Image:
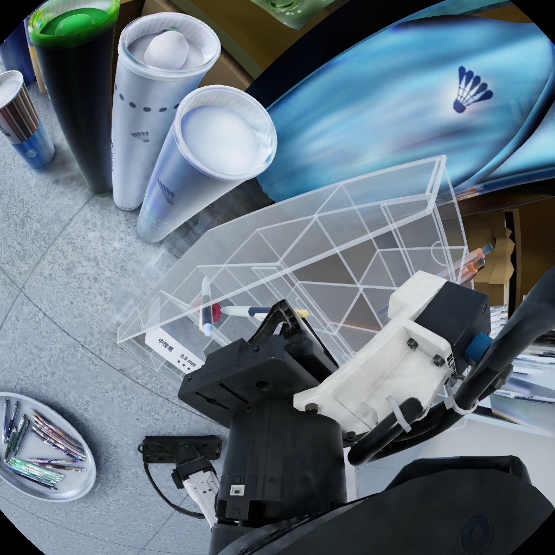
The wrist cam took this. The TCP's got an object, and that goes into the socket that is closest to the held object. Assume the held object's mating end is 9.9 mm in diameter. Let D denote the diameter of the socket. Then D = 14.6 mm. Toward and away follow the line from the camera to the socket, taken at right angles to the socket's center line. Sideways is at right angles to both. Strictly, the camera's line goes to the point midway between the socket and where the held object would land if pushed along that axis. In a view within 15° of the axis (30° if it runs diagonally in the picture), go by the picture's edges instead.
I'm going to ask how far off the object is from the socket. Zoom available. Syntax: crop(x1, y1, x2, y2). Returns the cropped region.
crop(170, 250, 270, 350)
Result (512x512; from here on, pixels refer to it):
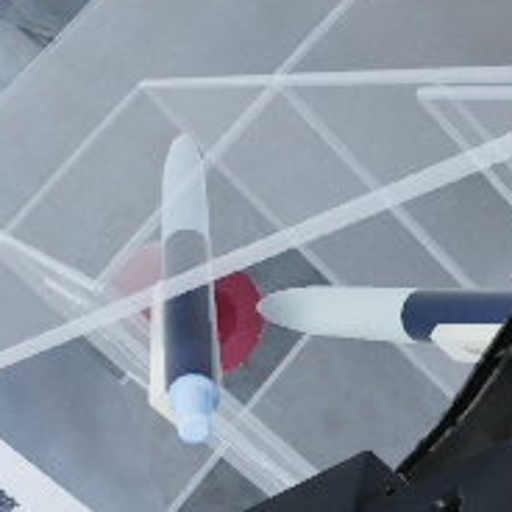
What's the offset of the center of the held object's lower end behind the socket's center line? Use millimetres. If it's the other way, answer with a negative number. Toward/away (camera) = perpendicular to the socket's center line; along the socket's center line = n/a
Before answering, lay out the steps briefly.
Leading end at (261, 306), socket at (209, 318)
Gap along the axis ≈ 10.9 mm
Pushed straight in, it lands at (244, 300)
Its miss has a component of 25.4 px away from the viewer
Scale that way ≈ 3.81 px/mm
Offset = 25.4 / 3.81 = 6.7 mm
Final answer: 6.7
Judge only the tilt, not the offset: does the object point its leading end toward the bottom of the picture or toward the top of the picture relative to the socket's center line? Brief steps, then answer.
Leading end at (261, 306)
50 mm back along its center line: (364, 312)
If it were straight, that would be at (355, 342)
The difference has a component of 32.1 px toward the top of the picture
At about 4.92 px/mm, that's 32.1 / 4.92 = 6.5 mm
Its back end leans asin(6.5 / 50) = 7° that way, so its leading end points toward the bottom of the picture
Final answer: Down
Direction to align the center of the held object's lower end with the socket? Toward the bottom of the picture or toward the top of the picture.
Down
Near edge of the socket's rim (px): (183, 307)
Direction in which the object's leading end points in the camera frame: [-0.61, 0.09, 0.79]
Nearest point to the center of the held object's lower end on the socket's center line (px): (225, 325)
